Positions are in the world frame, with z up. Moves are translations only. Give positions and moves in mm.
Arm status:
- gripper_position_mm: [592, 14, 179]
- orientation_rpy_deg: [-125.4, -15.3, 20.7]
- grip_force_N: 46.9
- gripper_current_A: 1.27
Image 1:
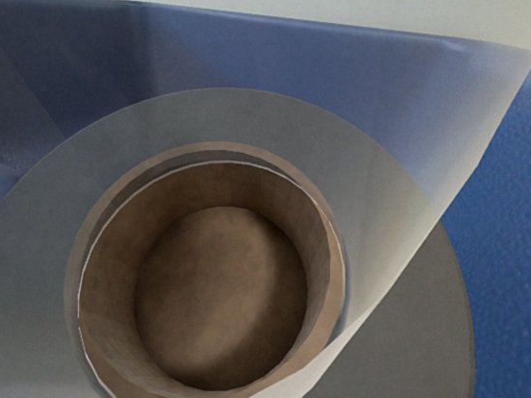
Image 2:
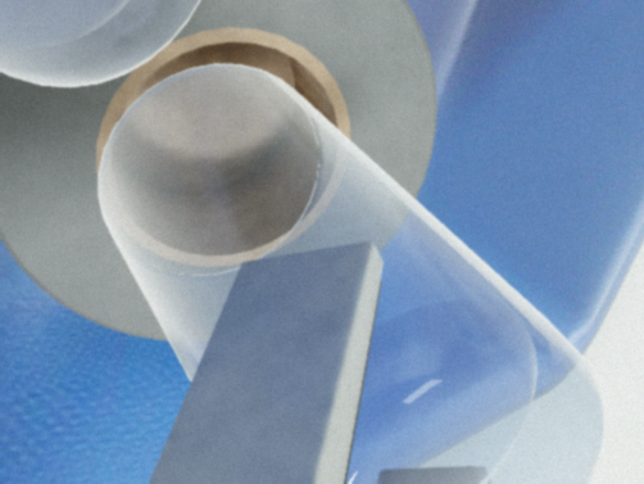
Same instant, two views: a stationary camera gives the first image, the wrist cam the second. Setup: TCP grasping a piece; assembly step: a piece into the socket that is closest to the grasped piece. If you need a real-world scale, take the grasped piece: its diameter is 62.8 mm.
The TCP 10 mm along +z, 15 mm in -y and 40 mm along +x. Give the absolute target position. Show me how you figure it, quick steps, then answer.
Now at [592, 14, 179]
Move by [40, -15, 10]
x: 592 + 40 = 632
y: 14 - 15 = -1
z: 179 + 10 = 189
Answer: [632, -1, 189]
